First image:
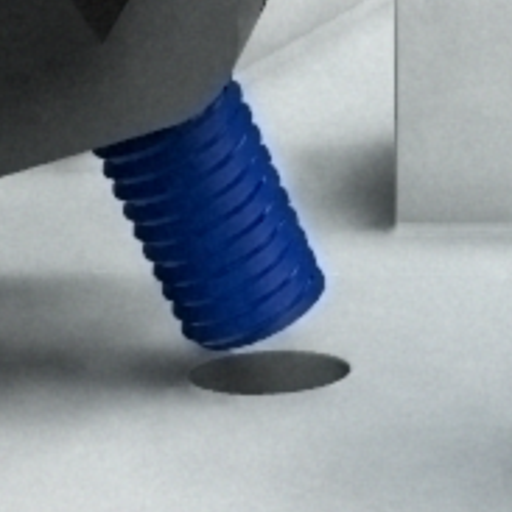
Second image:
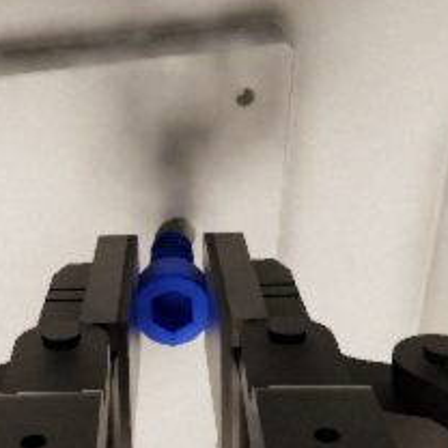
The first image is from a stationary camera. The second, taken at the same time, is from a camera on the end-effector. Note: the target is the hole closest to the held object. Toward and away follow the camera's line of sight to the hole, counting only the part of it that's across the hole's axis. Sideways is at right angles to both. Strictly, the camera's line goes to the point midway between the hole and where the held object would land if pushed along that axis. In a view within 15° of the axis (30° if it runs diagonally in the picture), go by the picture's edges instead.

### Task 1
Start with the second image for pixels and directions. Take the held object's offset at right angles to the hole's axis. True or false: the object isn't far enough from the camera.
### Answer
True
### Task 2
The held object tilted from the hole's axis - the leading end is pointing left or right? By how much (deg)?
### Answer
9° right
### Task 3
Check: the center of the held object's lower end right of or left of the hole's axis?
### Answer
left
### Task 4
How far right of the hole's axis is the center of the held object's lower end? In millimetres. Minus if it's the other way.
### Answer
-2
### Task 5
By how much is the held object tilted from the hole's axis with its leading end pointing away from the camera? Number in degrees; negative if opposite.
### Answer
+23
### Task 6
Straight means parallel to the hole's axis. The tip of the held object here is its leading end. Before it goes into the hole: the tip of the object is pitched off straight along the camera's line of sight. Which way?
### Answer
Away from the lens
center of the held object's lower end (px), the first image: [254, 308]
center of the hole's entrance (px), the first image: [269, 370]
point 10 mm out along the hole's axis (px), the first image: [264, 191]
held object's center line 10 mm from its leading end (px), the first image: [181, 151]
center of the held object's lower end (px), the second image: [171, 251]
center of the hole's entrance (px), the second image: [176, 237]
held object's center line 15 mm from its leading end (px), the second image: [171, 280]
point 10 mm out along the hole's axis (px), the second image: [193, 266]
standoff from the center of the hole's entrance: 4 mm
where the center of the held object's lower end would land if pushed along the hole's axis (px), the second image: [165, 239]
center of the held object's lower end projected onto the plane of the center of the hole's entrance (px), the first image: [256, 381]
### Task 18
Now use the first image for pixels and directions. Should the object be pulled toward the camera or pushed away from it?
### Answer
pushed
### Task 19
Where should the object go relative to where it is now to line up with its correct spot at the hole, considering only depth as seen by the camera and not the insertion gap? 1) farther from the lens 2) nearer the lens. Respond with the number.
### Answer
1
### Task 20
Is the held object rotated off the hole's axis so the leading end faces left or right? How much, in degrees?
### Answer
21° right
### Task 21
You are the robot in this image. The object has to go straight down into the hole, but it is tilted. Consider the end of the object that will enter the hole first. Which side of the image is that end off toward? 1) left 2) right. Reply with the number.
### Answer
2
